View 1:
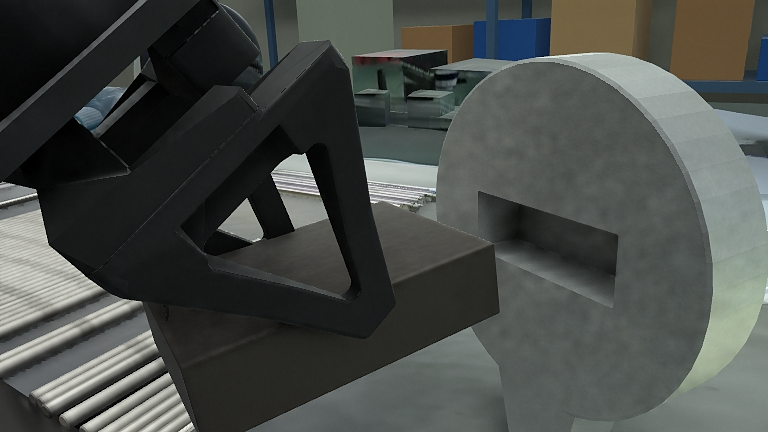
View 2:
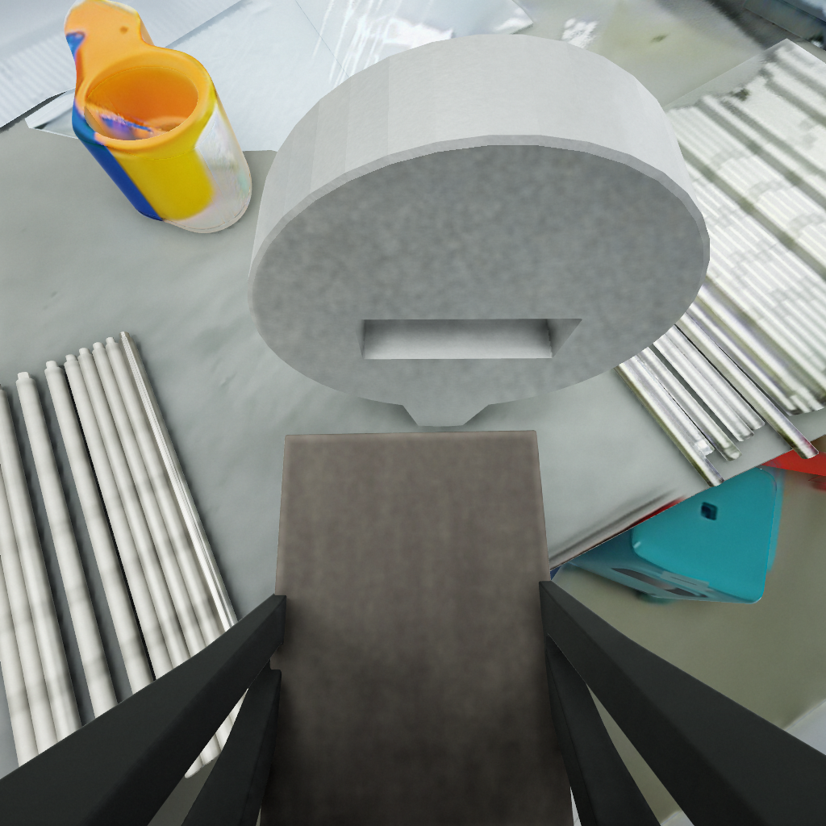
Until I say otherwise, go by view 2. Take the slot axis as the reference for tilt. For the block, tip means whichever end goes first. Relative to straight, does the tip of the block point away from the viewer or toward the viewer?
toward
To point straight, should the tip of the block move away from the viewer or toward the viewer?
away
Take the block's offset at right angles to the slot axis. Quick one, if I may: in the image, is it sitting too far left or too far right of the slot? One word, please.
left
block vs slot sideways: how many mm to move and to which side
17.4 mm, right
